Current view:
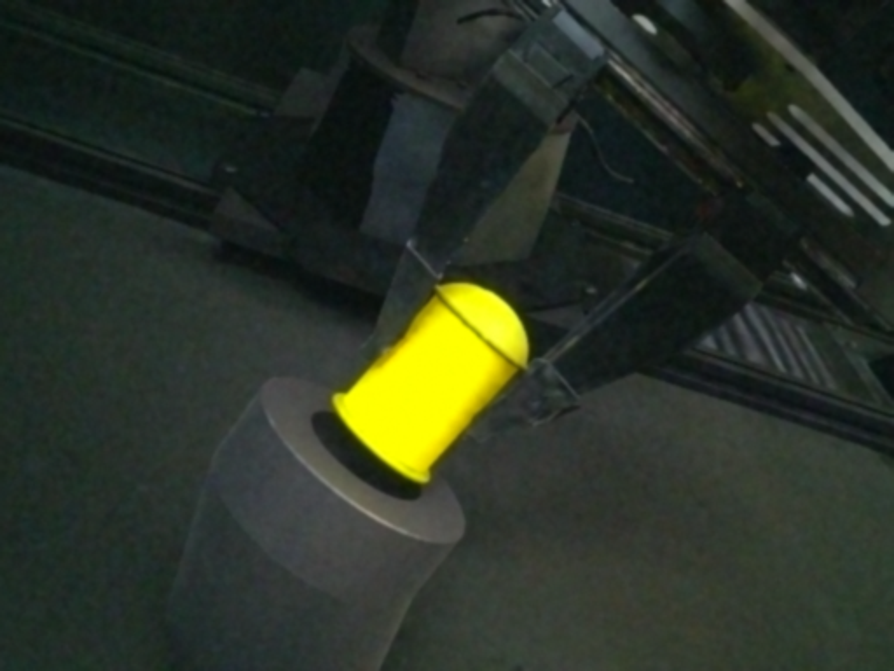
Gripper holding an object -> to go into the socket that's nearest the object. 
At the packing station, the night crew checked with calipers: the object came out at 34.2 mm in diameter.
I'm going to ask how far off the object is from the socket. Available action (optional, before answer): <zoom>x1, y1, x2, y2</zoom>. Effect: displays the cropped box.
<zoom>240, 240, 600, 600</zoom>
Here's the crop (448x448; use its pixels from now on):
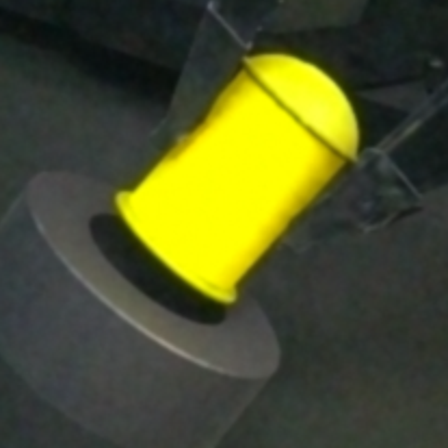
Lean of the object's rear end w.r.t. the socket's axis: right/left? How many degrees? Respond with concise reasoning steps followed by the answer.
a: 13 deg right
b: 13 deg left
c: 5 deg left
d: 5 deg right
Leading end at [173, 249]
30 mm back along its center line: [265, 147]
If it were straight, that would be at [256, 141]
The difference has a component of 11.1 px right
At about 4.69 px/mm, that's 11.1 / 4.69 = 2.4 mm
Its rear end leans asin(2.4 / 30) = 5° that way, so its leading end points left
=> d
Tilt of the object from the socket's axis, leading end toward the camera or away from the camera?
toward
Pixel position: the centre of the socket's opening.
[158, 267]
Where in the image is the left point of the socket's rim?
[92, 216]
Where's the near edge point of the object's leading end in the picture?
[163, 264]
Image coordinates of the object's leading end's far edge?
[183, 236]
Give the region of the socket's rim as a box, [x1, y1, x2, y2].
[88, 213, 225, 325]
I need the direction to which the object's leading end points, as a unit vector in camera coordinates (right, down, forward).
[-0.67, 0.74, 0.09]
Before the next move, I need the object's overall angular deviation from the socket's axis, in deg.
7
